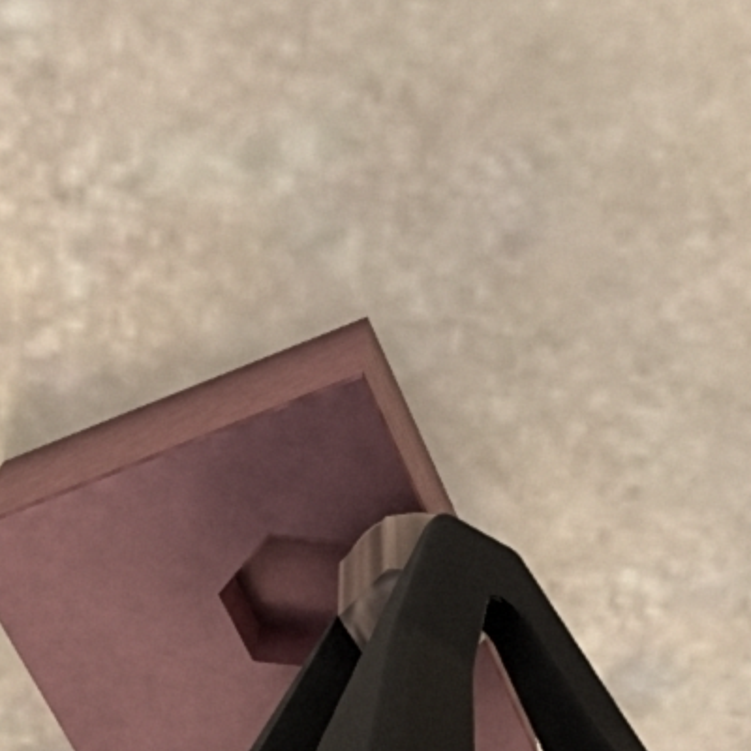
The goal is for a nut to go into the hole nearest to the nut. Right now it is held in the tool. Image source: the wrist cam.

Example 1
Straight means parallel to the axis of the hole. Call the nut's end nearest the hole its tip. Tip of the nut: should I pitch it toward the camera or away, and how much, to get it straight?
Away, 15.0°
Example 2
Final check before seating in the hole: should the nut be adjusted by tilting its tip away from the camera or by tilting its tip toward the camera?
It should be adjusted by tilting its tip 15.0° away from the camera.
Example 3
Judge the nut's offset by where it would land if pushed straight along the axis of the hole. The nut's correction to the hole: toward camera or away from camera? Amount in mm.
Away from camera, 16.6 mm.
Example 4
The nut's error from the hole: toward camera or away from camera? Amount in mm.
Toward camera, 16.6 mm.
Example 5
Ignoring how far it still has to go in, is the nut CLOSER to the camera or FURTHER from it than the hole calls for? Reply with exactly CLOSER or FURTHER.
CLOSER
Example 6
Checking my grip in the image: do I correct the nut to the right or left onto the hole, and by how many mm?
Left, 16.6 mm
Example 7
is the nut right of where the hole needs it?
yes
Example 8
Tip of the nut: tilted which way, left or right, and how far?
3.0° to the left
